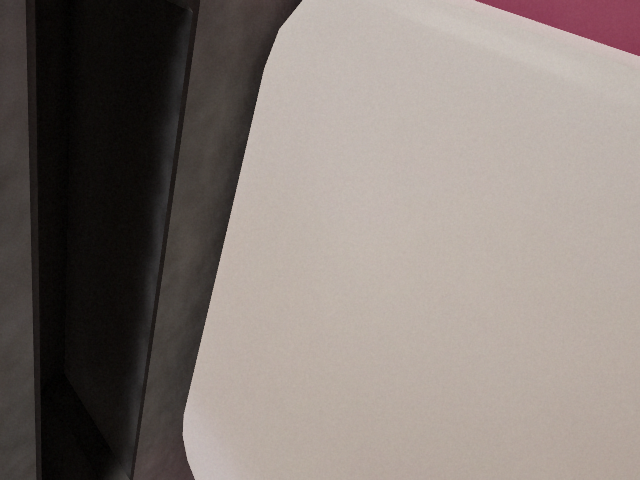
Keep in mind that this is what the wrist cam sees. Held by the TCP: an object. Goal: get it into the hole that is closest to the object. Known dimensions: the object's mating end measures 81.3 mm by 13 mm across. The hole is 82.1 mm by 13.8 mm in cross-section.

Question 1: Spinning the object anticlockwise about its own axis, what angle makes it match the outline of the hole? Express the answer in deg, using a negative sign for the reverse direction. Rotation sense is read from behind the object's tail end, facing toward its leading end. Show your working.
Across its leading end, its midline runs from (200, 416) to (301, 24)
Matched to the hole, that would run from (202, 415) to (299, 24)
So it's rolled about 1° clockwise
Answer: 1
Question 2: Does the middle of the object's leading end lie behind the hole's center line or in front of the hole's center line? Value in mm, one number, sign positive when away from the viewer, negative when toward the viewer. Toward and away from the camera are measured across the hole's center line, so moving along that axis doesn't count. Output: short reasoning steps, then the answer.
Leading end at (239, 266), hole at (101, 328)
Gap along the axis ≈ 1.6 mm
Pushed straight in, it lands at (232, 260)
Its miss has a component of 34.5 px away from the viewer
Scale that way ≈ 4.72 px/mm
Offset = 34.5 / 4.72 = 7.3 mm
Answer: 7.3
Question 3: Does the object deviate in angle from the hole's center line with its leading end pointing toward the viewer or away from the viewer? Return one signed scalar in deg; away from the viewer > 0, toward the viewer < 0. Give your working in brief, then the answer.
Leading end at (239, 266)
30 mm back along its center line: (397, 409)
If it were straight, that would be at (397, 407)
The difference has a component of 1.0 px away from the viewer
At about 2.34 px/mm, that's 1.0 / 2.34 = 0.4 mm
Its tail end leans asin(0.4 / 30) = 1° that way, so its leading end points toward the viewer
Answer: -1
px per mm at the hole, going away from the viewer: 5.6
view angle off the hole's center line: 48°
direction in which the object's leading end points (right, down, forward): [-0.69, -0.52, 0.50]
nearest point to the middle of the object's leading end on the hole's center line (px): (107, 336)
